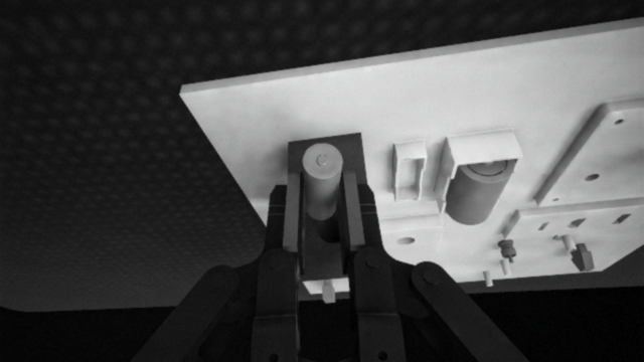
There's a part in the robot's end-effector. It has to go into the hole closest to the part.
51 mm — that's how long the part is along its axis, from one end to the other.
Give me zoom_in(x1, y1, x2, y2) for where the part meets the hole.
zoom_in(240, 100, 400, 260)
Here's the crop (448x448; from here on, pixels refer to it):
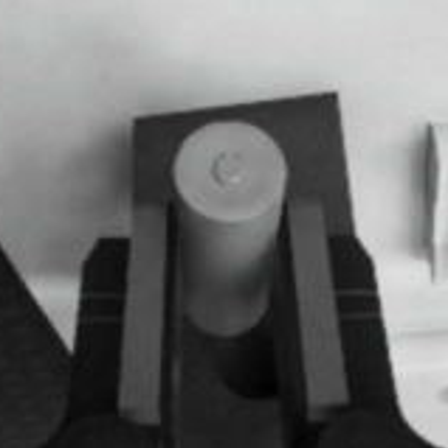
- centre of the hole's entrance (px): (261, 353)
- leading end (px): (225, 297)
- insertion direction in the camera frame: [0.16, 0.53, 0.83]
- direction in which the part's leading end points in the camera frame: [-0.02, 0.41, 0.91]
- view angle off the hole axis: 26 degrees
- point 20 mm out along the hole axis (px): (246, 302)
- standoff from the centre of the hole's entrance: 10.1 mm
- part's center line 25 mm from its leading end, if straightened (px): (199, 222)
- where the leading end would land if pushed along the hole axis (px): (233, 322)
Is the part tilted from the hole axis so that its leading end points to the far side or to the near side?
far side
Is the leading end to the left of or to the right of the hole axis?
left
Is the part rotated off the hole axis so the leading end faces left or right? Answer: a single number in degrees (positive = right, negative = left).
-7
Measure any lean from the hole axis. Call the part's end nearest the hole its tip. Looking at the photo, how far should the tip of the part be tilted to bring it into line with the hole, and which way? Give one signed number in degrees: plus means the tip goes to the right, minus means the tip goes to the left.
7°
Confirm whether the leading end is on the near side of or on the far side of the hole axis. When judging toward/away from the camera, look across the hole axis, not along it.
far side
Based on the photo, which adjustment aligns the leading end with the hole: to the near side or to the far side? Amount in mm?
7.9 mm to the near side
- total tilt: 13 degrees
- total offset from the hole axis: 8.5 mm
